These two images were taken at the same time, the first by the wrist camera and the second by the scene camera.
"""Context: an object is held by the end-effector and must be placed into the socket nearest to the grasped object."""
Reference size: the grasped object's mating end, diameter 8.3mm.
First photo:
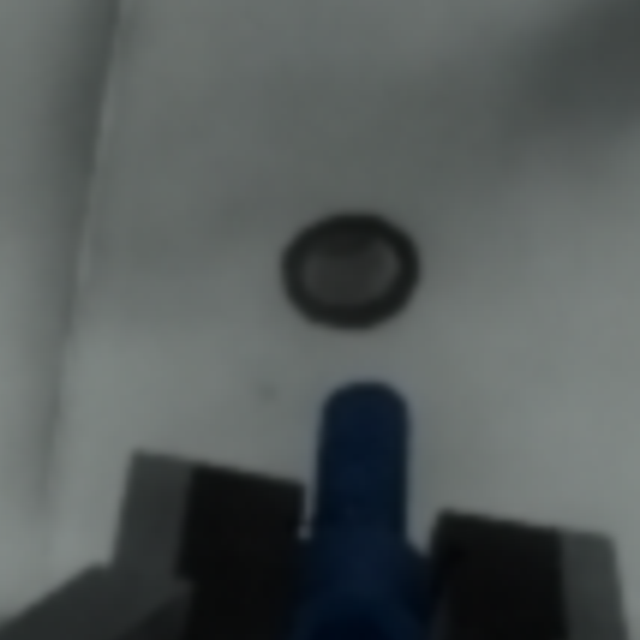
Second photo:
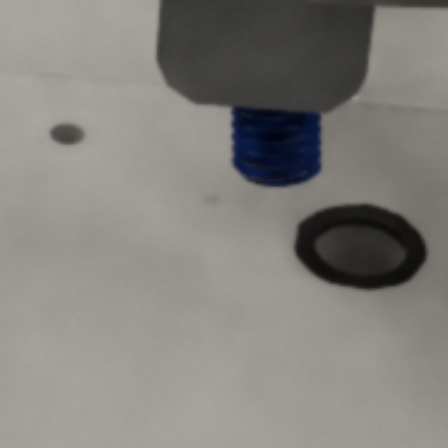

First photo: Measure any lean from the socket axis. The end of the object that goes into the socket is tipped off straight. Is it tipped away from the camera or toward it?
toward
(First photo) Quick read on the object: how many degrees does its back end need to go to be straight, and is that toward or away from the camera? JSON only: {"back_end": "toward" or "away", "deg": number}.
{"back_end": "toward", "deg": 3.6}
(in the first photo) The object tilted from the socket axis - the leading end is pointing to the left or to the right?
right
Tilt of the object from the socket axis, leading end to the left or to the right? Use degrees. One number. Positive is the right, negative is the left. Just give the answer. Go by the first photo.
9.9
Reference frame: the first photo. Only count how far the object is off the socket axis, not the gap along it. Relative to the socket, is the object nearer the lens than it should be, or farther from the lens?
Farther
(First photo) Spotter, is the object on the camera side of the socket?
No
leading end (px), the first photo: (365, 415)
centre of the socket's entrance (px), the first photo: (351, 272)
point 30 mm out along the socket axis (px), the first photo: (394, 469)
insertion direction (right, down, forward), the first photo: [-0.10, -0.62, 0.78]
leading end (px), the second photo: (276, 166)
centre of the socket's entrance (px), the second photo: (360, 246)
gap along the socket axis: 10.1 mm
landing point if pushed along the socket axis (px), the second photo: (266, 251)
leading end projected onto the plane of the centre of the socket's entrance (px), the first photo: (352, 354)
